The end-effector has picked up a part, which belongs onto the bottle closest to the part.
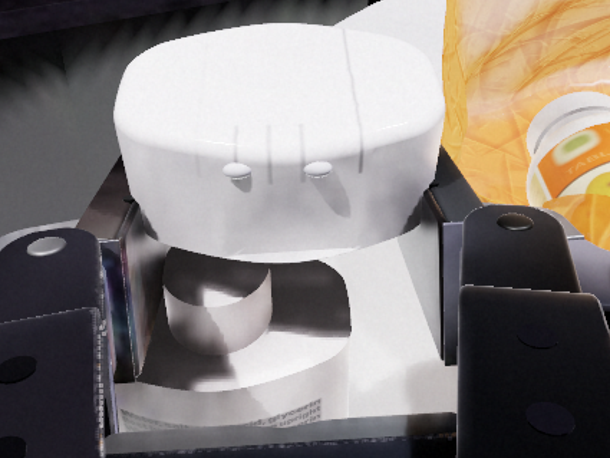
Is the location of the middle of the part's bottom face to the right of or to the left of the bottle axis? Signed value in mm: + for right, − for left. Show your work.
Bottom at [283, 185], bottle at [215, 263]
Gap along the axis ≈ 14.7 mm
Pushed straight on, it lands at [285, 252]
Its miss has a component of 70.6 px right
Scale that way ≈ 5.98 px/mm
Offset = 70.6 / 5.98 = 11.8 mm
=> +11.8
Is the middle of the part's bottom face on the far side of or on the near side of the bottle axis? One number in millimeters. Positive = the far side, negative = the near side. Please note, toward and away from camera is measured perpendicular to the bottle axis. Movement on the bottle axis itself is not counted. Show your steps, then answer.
Bottom at [283, 185], bottle at [215, 263]
Gap along the axis ≈ 14.7 mm
Pushed straight on, it lands at [285, 252]
Its miss has a component of 4.8 px to the far side
Scale that way ≈ 4.42 px/mm
Offset = 4.8 / 4.42 = 1.1 mm
=> +1.1
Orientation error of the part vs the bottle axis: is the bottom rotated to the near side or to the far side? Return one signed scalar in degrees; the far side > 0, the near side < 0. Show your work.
Bottom at [283, 185]
20 mm back along its center line: [280, 84]
If it were straight, that would be at [280, 78]
The difference has a component of 6.2 px to the near side
At about 3.73 px/mm, that's 6.2 / 3.73 = 1.7 mm
Its top leans asin(1.7 / 20) = 5° that way, so its bottom points to the far side
=> +5
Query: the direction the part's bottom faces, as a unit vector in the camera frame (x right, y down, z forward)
[0.00, 0.81, 0.58]
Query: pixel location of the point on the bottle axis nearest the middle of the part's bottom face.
[208, 195]
